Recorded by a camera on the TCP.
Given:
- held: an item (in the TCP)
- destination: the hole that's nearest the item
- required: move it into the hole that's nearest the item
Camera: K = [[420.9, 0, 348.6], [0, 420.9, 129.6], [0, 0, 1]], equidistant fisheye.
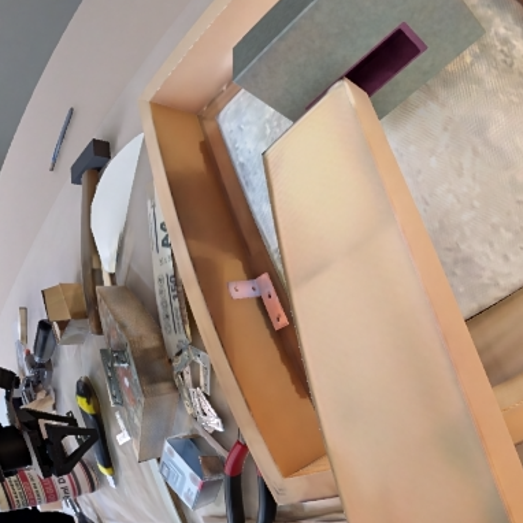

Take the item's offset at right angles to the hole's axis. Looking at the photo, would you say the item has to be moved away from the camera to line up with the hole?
No
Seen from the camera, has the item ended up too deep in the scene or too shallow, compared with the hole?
Too deep
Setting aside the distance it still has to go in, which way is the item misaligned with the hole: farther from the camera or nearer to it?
Farther
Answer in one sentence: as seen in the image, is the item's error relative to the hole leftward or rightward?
Its error is leftward.
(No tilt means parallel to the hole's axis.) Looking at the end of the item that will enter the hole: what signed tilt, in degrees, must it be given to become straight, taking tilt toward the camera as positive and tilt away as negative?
-2.9°
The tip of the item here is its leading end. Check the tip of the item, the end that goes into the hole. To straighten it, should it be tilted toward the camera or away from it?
Away from it
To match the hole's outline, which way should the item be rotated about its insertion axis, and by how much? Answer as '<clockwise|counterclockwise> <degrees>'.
clockwise 1.6
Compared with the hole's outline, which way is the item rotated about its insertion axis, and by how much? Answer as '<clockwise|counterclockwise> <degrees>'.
counterclockwise 1.6
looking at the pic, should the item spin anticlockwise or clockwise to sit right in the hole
clockwise
